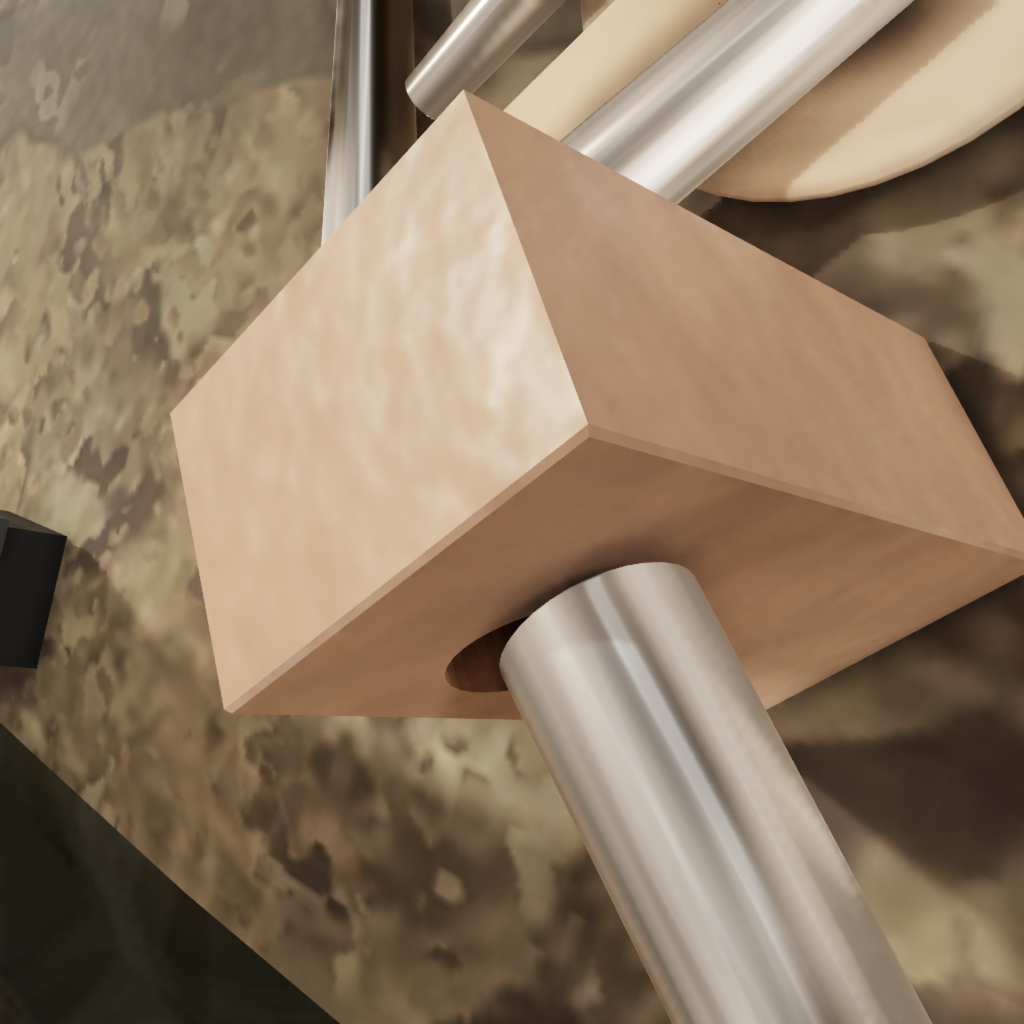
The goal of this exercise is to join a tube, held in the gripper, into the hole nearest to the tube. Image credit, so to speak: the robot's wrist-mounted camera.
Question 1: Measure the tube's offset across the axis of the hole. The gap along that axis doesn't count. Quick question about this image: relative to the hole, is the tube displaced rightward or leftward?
It's displaced rightward.
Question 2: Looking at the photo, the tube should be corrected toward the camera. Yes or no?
No
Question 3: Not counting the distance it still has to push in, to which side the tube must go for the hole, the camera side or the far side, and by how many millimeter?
To the far side, 11.3 mm.
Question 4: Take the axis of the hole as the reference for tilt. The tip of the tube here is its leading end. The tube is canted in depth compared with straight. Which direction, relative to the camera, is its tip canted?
Away from the camera
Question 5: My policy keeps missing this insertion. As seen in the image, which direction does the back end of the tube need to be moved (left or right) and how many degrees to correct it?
Left, 7 degrees
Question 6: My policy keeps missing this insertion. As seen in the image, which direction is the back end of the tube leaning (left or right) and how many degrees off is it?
Right, 7 degrees
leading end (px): [597, 625]
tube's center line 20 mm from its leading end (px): [693, 812]
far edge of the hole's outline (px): [554, 679]
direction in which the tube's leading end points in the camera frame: [-0.38, -0.77, 0.52]
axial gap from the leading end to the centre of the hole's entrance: 3.4 mm
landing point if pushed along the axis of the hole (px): [587, 594]
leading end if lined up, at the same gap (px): [552, 679]
